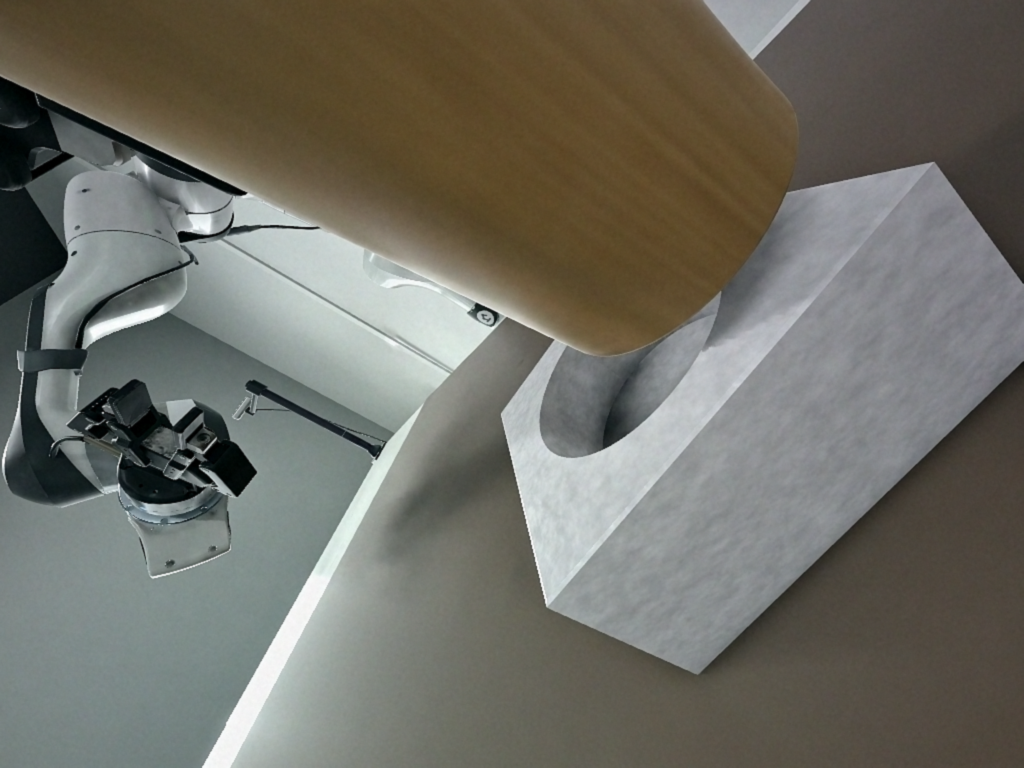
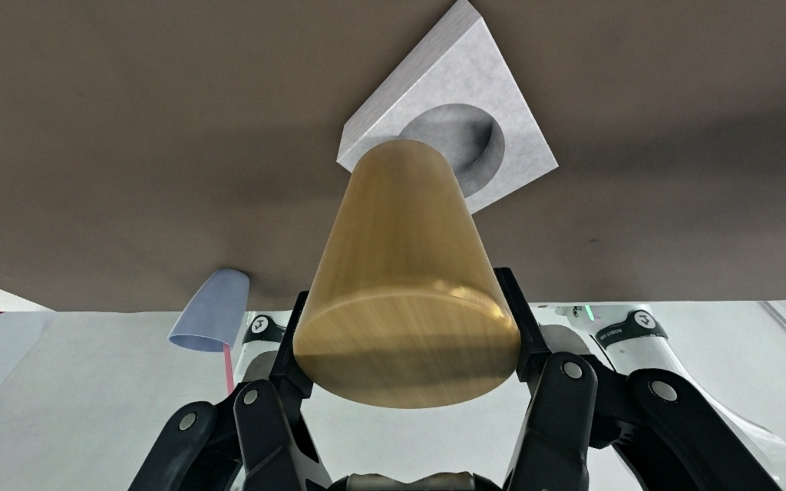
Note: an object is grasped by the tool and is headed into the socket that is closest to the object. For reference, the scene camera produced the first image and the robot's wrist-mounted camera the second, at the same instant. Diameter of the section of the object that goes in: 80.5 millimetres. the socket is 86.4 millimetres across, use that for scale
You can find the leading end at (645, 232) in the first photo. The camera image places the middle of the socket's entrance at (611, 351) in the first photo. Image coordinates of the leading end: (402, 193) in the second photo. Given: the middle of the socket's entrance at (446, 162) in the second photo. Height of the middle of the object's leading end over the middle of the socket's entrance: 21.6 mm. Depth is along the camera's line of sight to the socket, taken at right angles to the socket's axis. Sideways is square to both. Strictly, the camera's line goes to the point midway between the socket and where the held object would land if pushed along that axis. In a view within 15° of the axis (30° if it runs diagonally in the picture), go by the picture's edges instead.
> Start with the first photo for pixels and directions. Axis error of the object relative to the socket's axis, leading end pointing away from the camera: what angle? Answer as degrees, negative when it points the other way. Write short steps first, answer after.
If it were straight, the object would be seen about 72° from end-on
It's seen about 59° from end-on
Its back end leans 72 - 59 = 13° nearer to the camera, so its leading end points further from the camera
Answer: 13
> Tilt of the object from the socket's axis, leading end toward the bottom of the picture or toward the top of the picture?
up
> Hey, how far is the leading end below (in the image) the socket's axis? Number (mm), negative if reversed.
-35.2
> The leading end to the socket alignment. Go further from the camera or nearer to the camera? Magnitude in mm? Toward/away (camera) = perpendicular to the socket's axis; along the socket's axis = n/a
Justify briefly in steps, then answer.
The first photo: leading end at (645, 232), socket at (611, 351)
The second photo: leading end at (402, 193), socket at (446, 162)
Let g be the gap along the axis, d the offset away from the first photo's camera, and s the offset downward in the first photo
s ≈ -35.2 mm
In the first photo it looks 13.8 mm out along the axis: 0.9 g + 0.43 d + 0.06 s = 13.8
In the second photo it looks 12.9 mm out along the axis: 0.59 g + 0.79 d - 0.2 s = 12.9
Solving: g = 22.0 mm, d = -9.0 mm
Answer: further, 9.0 mm
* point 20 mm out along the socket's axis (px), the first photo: (569, 320)
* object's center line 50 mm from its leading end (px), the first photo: (501, 128)
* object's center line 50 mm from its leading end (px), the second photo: (403, 232)
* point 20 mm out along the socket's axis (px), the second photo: (450, 178)
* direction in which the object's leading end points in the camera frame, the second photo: [0.02, -0.63, 0.78]
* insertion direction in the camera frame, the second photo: [-0.01, -0.79, 0.61]
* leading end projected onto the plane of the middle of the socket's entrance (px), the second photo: (401, 175)
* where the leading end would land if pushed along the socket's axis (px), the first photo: (694, 275)
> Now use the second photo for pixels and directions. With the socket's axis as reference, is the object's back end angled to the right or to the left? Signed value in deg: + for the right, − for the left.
1
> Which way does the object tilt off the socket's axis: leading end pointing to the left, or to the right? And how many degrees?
left, 1°
